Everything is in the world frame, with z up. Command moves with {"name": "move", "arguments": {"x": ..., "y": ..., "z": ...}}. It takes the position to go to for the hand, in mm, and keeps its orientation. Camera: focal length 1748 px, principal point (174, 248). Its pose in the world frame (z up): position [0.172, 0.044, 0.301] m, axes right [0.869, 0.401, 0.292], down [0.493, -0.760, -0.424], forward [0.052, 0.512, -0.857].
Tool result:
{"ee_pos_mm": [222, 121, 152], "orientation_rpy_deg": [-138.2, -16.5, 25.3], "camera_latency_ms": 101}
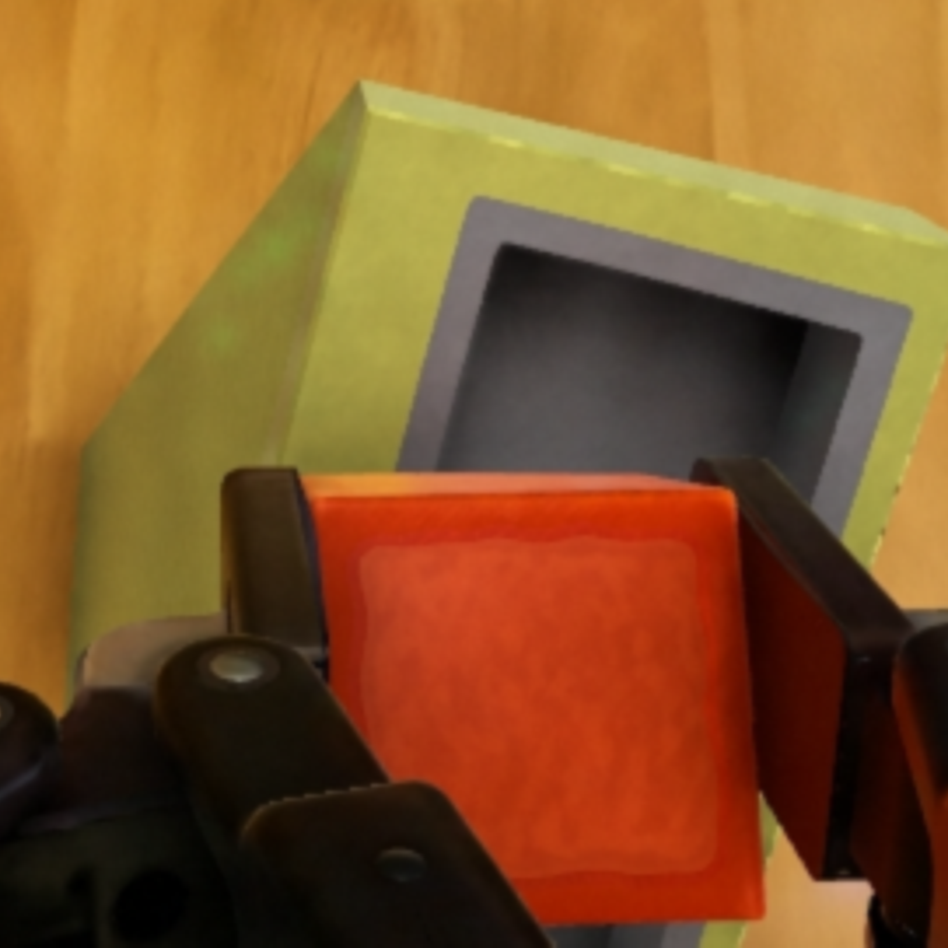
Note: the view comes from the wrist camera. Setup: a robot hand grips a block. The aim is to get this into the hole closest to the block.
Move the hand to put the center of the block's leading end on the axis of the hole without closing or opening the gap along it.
{"name": "move", "arguments": {"x": 232, "y": 136, "z": 167}}
